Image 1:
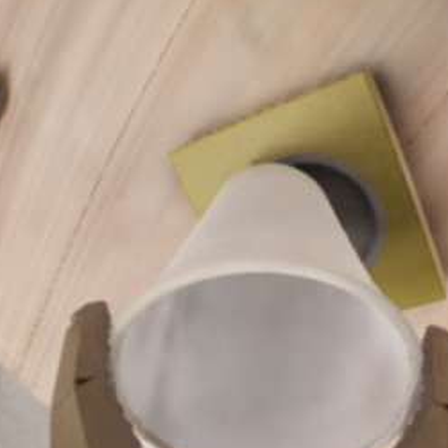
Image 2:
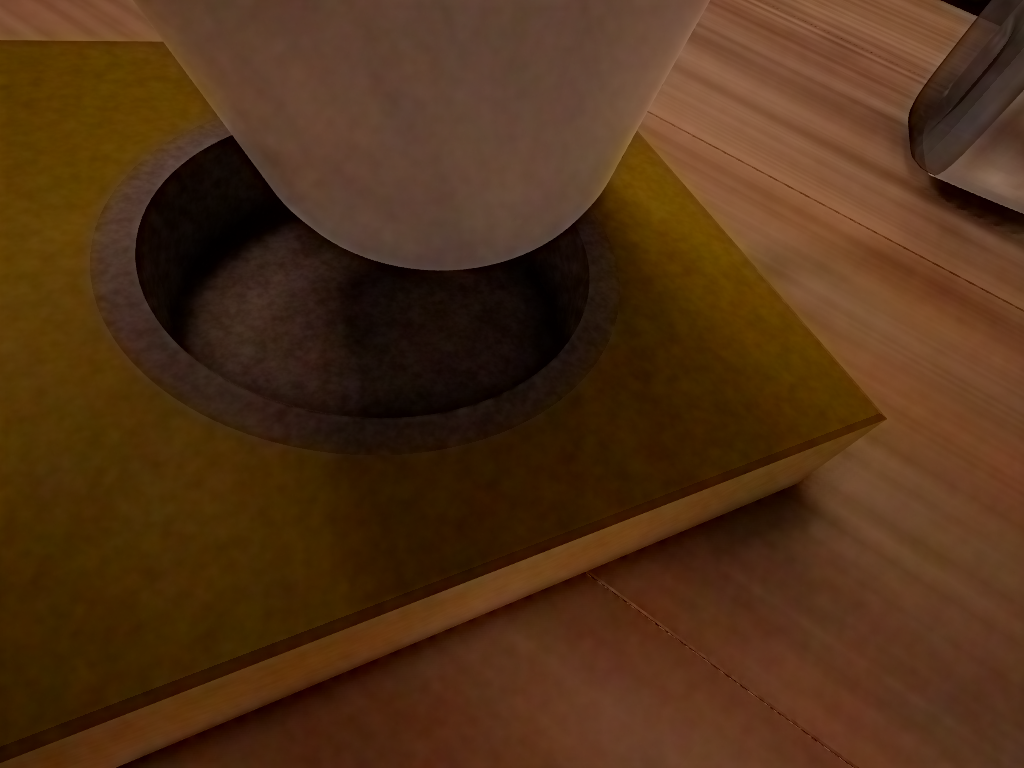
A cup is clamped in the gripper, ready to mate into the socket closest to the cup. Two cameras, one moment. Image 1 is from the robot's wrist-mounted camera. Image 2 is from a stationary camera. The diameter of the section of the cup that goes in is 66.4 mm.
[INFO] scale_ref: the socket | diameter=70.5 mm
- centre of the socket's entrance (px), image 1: (312, 225)
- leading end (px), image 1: (271, 215)
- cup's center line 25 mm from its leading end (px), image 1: (270, 239)
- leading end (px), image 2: (441, 120)
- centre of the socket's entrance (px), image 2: (383, 235)
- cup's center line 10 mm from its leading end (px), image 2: (438, 69)
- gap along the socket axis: 10 mm
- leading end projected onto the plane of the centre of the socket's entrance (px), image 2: (436, 171)
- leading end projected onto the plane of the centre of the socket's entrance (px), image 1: (277, 209)
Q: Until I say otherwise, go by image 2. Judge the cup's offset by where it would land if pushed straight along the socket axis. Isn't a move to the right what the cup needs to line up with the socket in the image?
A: No
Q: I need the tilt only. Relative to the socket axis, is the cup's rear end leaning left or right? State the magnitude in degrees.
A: 8 degrees left
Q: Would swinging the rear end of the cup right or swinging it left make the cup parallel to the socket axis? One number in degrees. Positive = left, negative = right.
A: -8
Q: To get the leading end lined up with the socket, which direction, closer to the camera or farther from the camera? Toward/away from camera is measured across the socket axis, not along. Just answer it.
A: closer
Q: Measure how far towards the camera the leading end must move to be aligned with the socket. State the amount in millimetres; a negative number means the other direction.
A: 20
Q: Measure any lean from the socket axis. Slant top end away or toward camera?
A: away
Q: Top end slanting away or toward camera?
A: toward
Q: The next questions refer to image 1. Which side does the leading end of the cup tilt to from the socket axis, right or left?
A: left
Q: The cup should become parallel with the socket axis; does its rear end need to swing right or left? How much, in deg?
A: 15 degrees left
